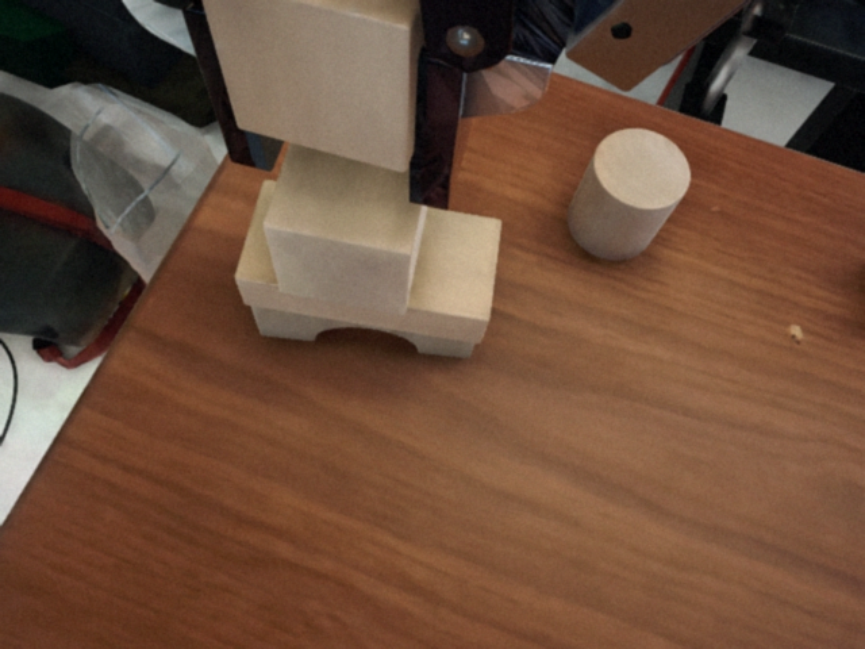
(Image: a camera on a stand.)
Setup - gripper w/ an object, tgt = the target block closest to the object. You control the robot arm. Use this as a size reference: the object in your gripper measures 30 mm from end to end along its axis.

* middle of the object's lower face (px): [348, 89]
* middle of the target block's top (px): [353, 178]
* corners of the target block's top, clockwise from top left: [299, 108], [437, 135], [412, 254], [260, 225]
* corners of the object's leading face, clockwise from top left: [297, 12], [452, 52], [405, 175], [236, 130]
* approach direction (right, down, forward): [-0.08, 0.41, 0.91]
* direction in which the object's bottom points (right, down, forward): [-0.06, 0.43, 0.90]
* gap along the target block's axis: 23.4 mm
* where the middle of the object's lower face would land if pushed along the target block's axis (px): [351, 172]
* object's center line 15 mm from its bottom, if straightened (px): [345, 19]
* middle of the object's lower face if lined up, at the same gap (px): [350, 96]

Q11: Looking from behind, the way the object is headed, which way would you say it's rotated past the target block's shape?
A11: Clockwise.

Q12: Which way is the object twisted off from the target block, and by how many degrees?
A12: Clockwise, 6°

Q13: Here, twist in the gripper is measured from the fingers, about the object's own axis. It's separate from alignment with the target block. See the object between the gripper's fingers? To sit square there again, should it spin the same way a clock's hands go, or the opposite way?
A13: It should spin the opposite way to a clock's hands, by 3°.

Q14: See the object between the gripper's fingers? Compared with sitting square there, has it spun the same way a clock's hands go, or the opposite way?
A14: It has spun the same way as a clock's hands, by 3°.

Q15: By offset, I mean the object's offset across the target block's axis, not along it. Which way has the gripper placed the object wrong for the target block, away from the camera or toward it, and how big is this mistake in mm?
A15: Away from the camera, 1.6 mm.

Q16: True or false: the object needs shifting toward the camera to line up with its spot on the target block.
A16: True

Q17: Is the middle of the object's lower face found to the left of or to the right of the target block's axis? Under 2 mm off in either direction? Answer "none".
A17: none

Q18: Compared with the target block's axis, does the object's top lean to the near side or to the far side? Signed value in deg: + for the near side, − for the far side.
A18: -1
